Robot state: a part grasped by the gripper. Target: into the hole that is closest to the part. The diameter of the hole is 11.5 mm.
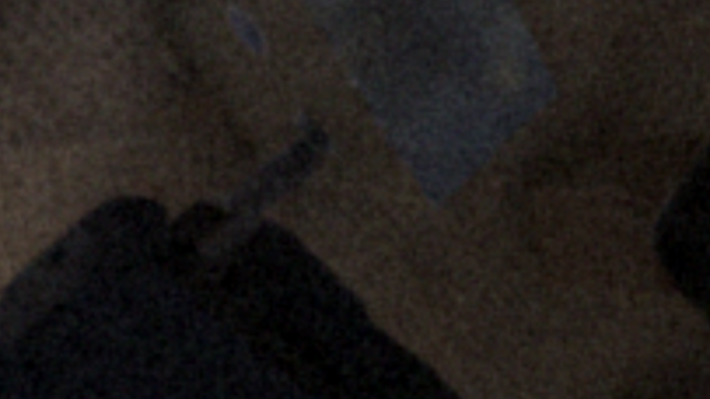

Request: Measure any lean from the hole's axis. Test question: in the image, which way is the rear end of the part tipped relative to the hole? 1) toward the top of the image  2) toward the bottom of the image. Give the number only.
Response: 1

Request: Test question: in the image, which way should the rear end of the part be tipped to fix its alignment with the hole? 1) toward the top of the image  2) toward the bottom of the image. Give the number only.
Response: 2

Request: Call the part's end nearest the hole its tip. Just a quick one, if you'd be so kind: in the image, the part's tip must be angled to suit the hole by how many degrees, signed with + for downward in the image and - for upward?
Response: -4°

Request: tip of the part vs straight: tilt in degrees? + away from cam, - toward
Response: -10°

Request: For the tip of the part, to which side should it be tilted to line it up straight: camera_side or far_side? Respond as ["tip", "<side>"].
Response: ["tip", "far_side"]

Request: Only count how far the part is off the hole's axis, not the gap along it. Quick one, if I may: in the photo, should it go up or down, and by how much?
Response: Up, 3 mm

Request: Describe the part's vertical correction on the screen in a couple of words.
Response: Move it up

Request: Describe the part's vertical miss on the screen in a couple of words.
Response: Too far down
